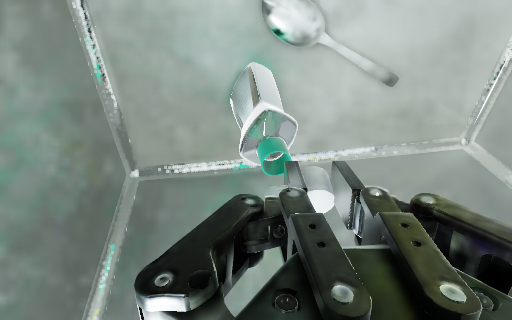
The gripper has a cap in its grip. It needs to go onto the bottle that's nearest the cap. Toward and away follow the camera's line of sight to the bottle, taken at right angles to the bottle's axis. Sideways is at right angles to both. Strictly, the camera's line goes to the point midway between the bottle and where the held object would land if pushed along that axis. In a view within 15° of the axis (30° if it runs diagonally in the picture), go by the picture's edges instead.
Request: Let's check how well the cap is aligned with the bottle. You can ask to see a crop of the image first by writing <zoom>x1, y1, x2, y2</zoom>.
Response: <zoom>240, 110, 380, 250</zoom>
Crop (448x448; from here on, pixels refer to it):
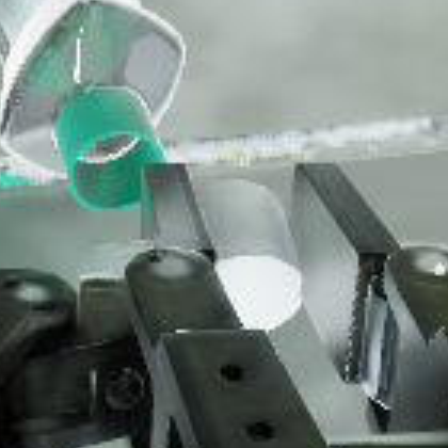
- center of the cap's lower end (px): [220, 224]
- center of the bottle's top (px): [116, 172]
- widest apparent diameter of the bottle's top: 102 px
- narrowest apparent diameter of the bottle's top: 77 px
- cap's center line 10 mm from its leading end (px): [231, 265]
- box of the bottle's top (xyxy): [67, 131, 166, 211]
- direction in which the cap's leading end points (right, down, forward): [-0.06, -0.68, 0.73]
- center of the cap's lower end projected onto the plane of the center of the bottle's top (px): [194, 167]
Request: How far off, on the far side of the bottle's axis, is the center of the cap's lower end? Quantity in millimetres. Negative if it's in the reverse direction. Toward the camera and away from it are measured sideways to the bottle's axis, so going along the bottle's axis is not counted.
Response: +6.2
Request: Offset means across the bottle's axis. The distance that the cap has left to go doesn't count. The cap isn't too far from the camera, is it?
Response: Yes, it is.
